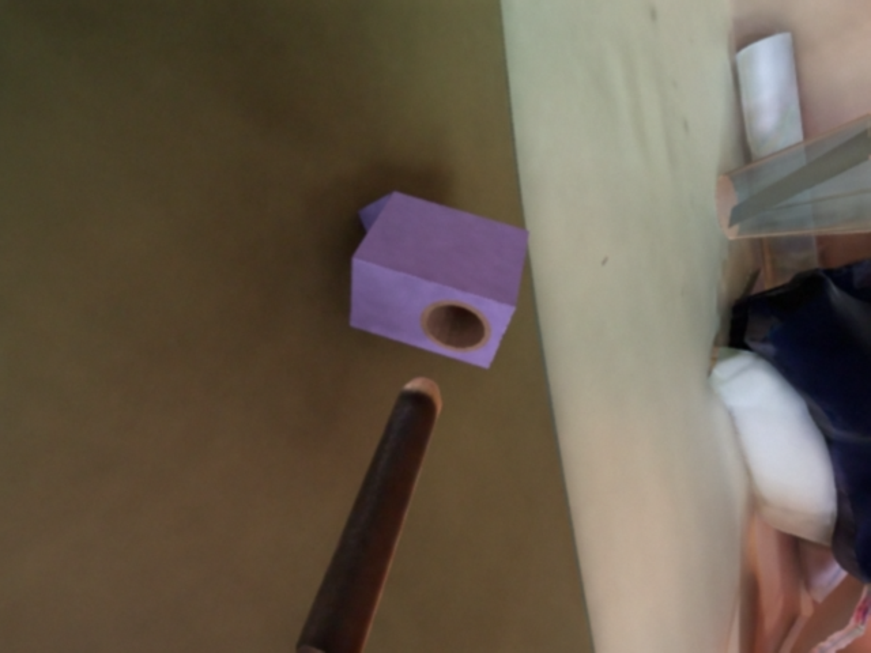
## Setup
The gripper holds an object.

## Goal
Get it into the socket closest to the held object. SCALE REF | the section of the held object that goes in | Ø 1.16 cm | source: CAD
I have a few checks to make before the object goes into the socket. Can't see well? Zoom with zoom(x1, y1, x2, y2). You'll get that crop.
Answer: zoom(250, 210, 570, 530)
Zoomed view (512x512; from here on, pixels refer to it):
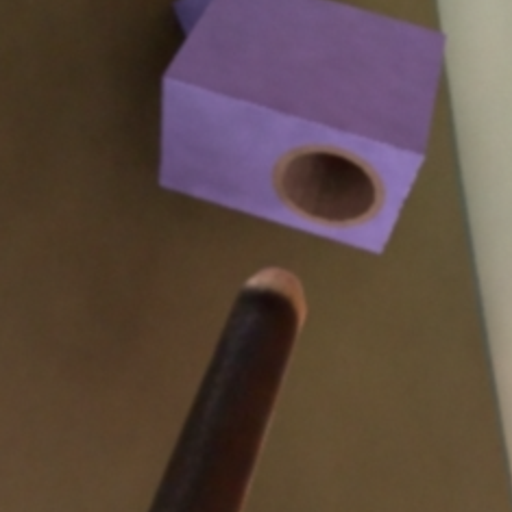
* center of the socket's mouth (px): (327, 188)
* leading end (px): (279, 281)
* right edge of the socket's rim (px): (374, 203)
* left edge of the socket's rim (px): (281, 173)
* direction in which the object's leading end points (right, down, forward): [0.27, -0.69, 0.67]
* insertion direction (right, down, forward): [0.25, -0.70, 0.67]
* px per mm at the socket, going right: 5.5
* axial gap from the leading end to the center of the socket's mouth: 18.9 mm
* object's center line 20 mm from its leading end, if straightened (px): (243, 388)
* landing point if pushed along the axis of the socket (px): (306, 201)
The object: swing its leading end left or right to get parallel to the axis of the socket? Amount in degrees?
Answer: 1° left
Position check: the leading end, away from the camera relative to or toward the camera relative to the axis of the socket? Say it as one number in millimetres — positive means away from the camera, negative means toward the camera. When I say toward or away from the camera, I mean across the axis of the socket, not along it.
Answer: 5.3
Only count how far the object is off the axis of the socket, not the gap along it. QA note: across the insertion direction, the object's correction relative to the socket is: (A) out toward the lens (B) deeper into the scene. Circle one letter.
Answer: A
